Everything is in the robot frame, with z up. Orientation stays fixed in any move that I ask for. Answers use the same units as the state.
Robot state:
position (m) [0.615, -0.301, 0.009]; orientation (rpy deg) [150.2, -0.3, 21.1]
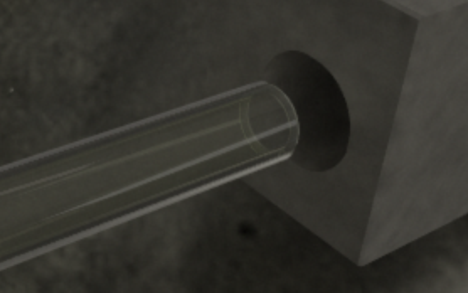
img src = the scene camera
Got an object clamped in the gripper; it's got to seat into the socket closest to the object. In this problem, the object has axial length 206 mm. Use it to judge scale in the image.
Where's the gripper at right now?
[0.615, -0.301, 0.009]
